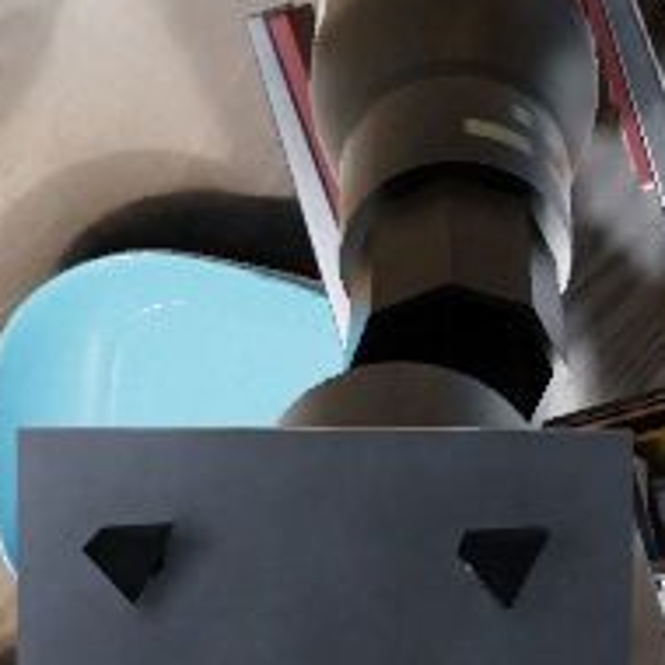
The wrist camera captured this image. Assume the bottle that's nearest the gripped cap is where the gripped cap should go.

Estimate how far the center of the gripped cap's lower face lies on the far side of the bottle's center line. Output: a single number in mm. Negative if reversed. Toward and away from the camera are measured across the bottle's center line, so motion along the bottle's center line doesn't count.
2.0
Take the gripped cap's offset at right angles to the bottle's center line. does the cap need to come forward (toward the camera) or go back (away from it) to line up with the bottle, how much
forward, 2.0 mm
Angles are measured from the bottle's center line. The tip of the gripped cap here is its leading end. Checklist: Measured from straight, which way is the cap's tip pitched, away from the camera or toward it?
The tip is pitched 8° away from the camera.
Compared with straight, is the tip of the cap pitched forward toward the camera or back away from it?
The tip is pitched back away from the camera.
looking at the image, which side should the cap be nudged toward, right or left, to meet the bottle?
right
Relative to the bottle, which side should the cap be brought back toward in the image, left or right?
Right
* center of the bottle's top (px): [455, 375]
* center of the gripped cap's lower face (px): [401, 490]
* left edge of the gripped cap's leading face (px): [257, 487]
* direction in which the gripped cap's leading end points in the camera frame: [0.05, -0.50, 0.87]
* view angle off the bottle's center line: 36°
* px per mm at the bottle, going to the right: 8.7
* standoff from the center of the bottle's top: 18.2 mm
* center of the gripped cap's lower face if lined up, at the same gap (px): [455, 476]
